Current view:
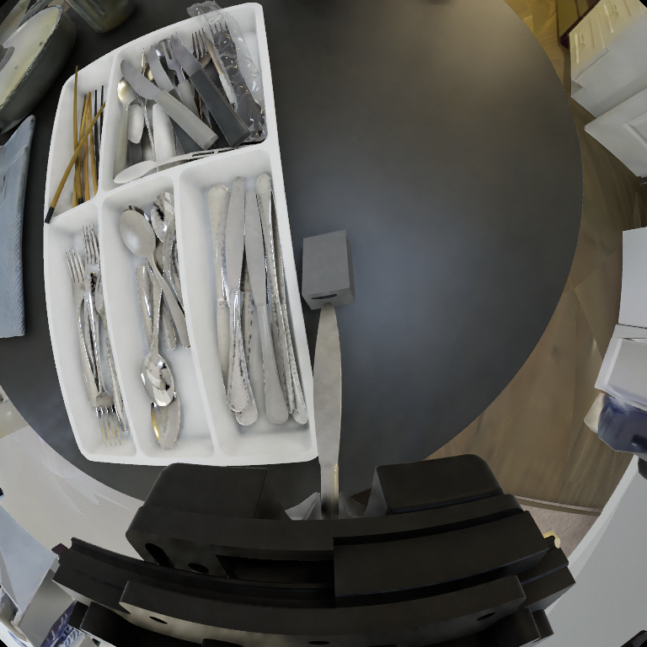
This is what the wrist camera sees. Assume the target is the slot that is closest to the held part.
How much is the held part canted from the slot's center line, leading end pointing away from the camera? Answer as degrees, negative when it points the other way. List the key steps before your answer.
If it were straight, the held part would be seen about 59° from end-on
It's seen about 50° from end-on
Its rear end leans 59 - 50 = 9° nearer to the camera, so its leading end points further from the camera
Answer: +9
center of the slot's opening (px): (324, 297)
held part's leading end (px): (327, 302)
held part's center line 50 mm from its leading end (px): (328, 363)
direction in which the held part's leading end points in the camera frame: [-0.01, -0.81, 0.58]
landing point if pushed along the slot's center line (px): (327, 299)
